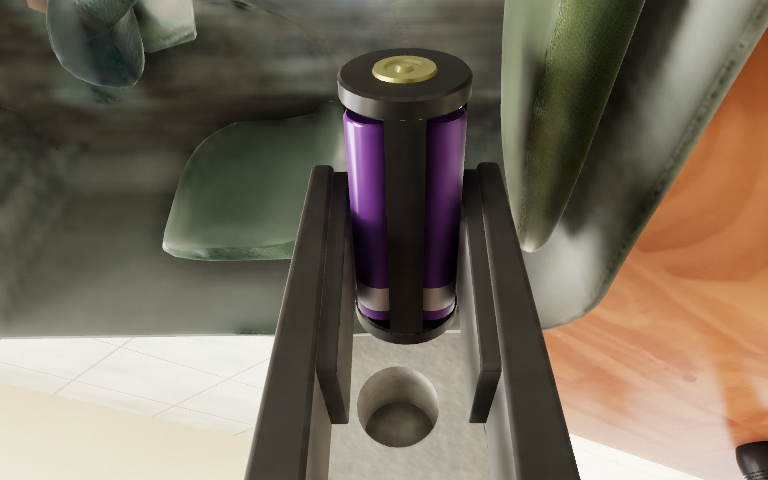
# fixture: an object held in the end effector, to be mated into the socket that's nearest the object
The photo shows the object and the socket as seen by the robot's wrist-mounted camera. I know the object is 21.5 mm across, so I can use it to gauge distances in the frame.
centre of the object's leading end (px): (406, 308)
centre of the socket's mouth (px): (397, 405)
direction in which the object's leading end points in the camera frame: [0.03, 0.79, 0.61]
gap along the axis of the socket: 57.0 mm
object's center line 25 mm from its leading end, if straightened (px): (405, 242)
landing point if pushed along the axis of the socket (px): (407, 399)
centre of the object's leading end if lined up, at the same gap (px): (393, 316)

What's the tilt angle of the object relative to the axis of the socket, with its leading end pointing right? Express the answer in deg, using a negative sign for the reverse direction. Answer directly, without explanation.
-1

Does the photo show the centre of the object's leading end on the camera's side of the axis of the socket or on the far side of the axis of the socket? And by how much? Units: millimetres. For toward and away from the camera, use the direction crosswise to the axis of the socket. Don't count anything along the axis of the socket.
1.8 mm to the far side

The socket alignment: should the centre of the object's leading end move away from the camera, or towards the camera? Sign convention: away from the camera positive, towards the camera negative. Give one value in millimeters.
-1.8

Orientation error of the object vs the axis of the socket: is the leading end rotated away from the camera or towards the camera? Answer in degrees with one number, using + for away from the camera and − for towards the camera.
-17

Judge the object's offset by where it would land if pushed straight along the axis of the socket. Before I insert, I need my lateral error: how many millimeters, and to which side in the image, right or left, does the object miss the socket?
2.9 mm, right

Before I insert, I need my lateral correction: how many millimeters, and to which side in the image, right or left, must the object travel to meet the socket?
2.9 mm, left
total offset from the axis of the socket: 3.4 mm
